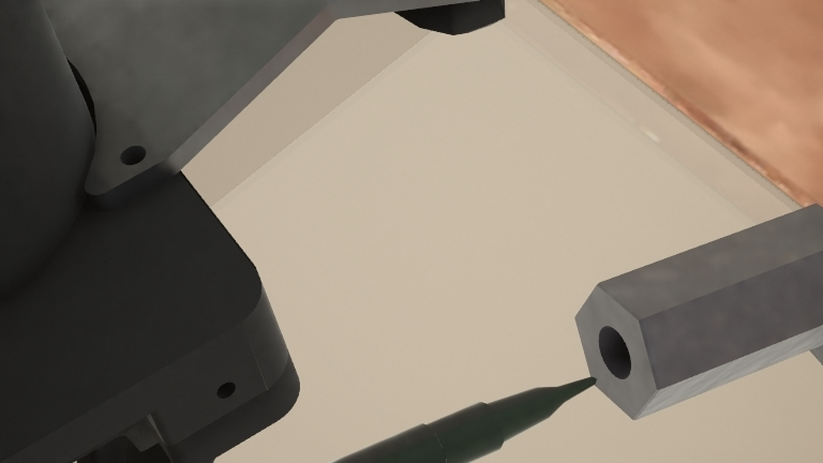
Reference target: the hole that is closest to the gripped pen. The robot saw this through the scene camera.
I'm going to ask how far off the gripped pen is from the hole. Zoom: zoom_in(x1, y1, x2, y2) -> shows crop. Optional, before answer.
zoom_in(340, 123, 680, 463)
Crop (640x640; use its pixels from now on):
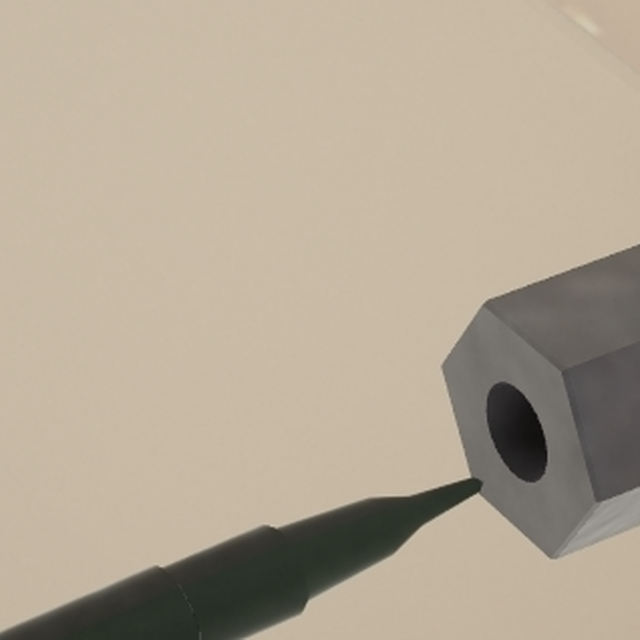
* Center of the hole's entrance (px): (516, 432)
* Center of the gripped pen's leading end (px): (484, 480)
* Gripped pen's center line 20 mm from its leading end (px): (306, 558)
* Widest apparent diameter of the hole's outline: 106 px
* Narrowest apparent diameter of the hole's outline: 51 px
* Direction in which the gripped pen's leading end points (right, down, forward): [0.87, -0.34, 0.37]
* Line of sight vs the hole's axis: 61°
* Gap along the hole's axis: 6.6 mm
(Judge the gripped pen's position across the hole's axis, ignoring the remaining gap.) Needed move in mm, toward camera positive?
-2.5 mm
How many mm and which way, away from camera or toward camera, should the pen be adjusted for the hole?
2.5 mm away from the camera.
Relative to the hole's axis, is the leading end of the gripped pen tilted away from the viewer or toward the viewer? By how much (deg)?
3° toward
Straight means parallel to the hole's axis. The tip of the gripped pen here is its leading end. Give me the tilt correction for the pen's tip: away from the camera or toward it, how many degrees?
Away from the camera, 3°
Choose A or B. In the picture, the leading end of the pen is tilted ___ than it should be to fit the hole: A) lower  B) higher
B
